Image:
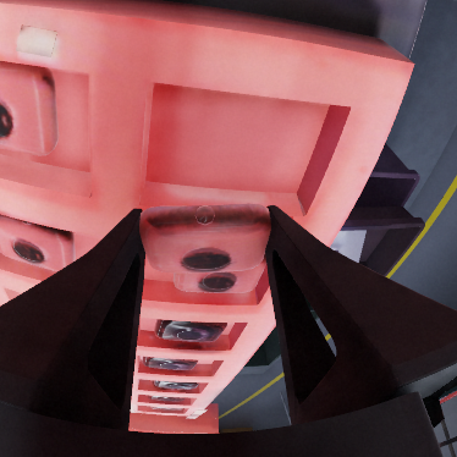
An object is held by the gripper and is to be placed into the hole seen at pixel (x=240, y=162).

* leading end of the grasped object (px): (205, 232)
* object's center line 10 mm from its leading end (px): (205, 257)
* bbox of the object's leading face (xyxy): [136, 199, 271, 255]
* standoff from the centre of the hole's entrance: 7.5 mm
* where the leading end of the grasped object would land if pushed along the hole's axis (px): (204, 216)
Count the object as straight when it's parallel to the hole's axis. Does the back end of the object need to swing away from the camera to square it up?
No
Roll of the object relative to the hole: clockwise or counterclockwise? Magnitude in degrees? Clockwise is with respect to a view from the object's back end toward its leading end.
counterclockwise, 9.7 degrees
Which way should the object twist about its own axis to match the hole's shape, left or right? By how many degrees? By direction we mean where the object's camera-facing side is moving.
right, 9.7 degrees
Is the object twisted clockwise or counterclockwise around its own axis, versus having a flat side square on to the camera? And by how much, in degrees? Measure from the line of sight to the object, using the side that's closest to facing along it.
clockwise, 0.4 degrees
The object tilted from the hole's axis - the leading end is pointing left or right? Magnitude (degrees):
right, 1.0 degrees
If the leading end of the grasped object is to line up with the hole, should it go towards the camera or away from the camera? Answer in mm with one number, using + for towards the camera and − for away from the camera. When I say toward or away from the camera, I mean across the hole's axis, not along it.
+23.4
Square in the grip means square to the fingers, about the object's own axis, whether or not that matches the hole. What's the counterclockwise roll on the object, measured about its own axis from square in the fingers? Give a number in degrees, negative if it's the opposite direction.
+0.8
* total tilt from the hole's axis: 8.8 degrees
